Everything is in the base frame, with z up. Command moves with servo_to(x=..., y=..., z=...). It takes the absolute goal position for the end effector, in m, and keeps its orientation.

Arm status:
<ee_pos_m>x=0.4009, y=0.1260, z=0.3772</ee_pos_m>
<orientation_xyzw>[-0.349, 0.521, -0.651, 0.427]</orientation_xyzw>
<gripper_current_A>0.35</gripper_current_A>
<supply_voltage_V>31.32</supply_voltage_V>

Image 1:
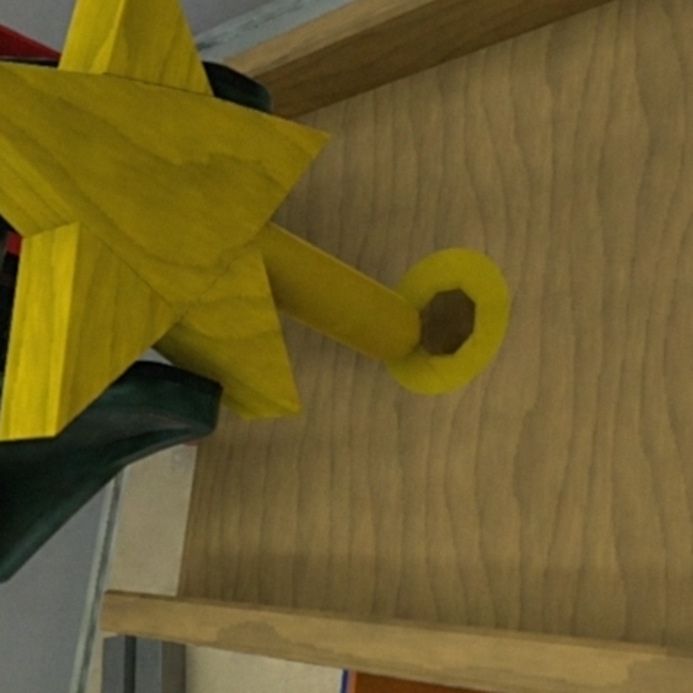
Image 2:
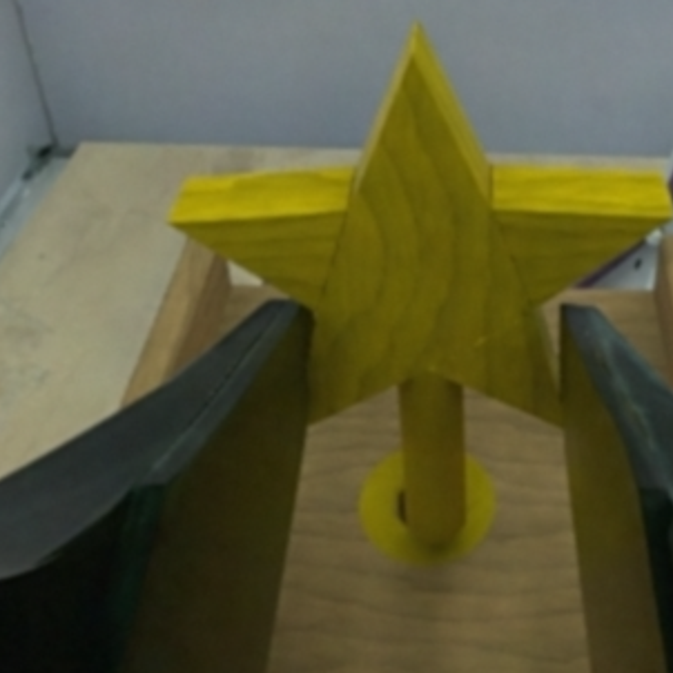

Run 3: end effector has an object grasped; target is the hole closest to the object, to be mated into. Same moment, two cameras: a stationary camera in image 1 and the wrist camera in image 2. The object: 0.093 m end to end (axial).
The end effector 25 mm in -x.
servo_to(x=0.3759, y=0.1260, z=0.3772)
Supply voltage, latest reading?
31.32 V
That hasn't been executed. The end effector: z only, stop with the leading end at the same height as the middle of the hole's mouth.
servo_to(x=0.4009, y=0.1260, z=0.3750)
